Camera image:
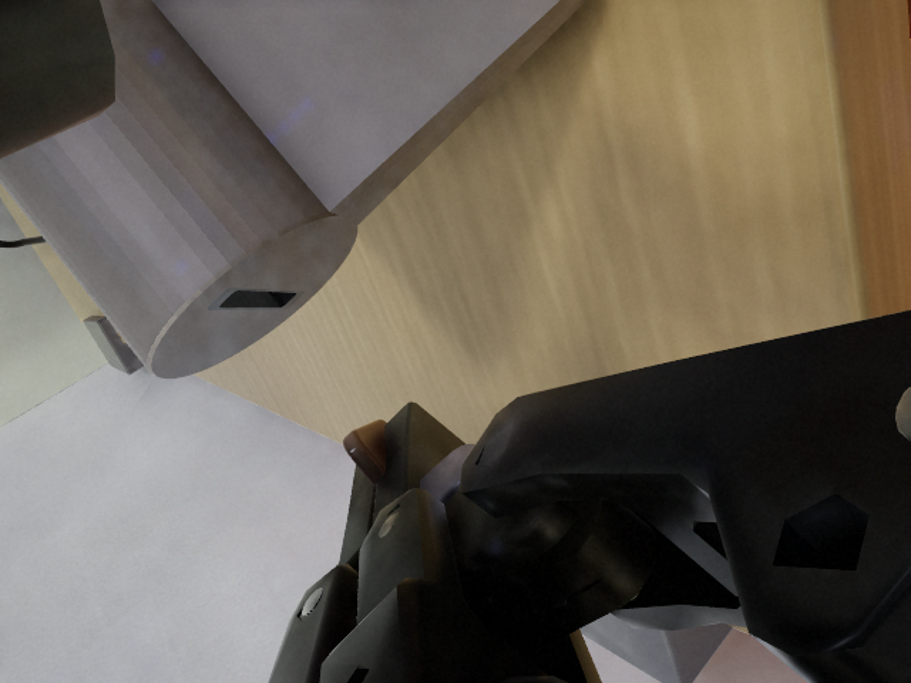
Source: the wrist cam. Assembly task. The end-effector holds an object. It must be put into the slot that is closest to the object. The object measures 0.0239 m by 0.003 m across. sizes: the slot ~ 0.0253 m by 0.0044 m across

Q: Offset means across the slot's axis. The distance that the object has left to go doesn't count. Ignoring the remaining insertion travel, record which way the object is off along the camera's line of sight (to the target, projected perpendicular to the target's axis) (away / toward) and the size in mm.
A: Toward, 5.1 mm
